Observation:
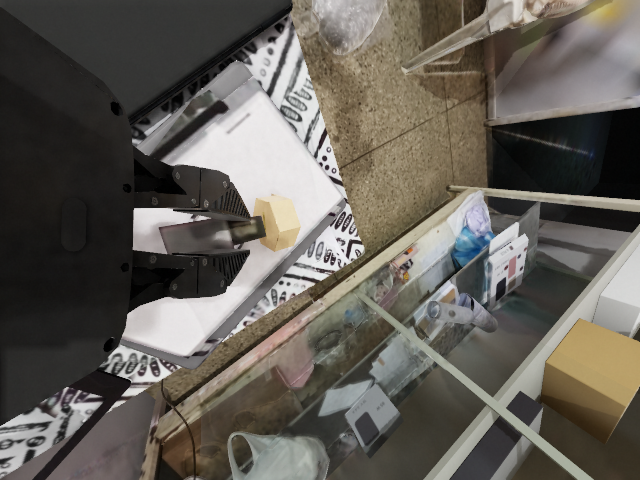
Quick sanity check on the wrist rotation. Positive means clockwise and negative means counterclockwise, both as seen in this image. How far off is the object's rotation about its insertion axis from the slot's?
-11°

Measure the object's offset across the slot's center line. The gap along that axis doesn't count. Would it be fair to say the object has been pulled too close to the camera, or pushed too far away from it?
pulled
